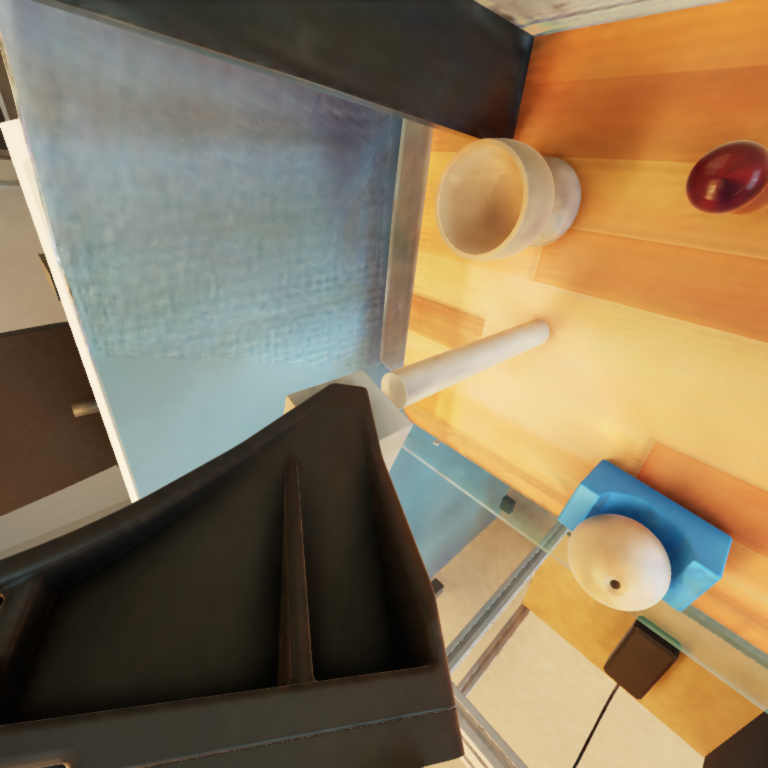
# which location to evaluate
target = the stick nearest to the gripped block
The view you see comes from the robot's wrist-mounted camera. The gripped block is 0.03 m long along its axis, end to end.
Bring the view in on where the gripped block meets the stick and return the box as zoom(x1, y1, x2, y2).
zoom(280, 350, 440, 510)
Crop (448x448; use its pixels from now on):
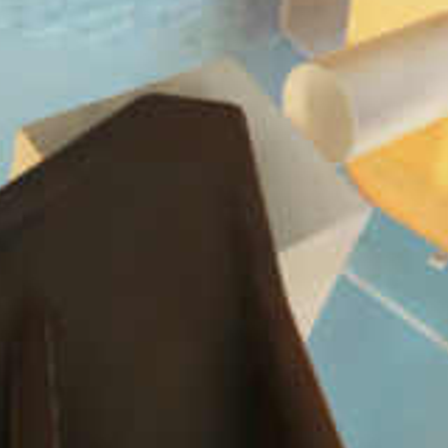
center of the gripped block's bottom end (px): (268, 203)
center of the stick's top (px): (317, 115)
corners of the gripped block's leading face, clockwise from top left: (231, 54), (375, 207), (304, 346), (183, 199)
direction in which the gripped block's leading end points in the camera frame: [0.74, -0.28, 0.62]
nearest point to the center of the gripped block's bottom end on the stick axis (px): (235, 149)
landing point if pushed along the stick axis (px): (349, 165)
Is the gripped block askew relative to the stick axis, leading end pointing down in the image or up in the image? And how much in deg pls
down, 1°
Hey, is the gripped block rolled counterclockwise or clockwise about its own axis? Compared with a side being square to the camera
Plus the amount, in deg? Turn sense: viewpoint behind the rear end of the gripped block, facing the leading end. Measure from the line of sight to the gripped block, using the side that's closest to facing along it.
counterclockwise, 28°
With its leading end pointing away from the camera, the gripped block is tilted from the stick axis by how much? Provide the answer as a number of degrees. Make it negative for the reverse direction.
0
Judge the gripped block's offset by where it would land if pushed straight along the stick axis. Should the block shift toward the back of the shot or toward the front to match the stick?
Toward the back
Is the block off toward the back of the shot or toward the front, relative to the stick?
Toward the front
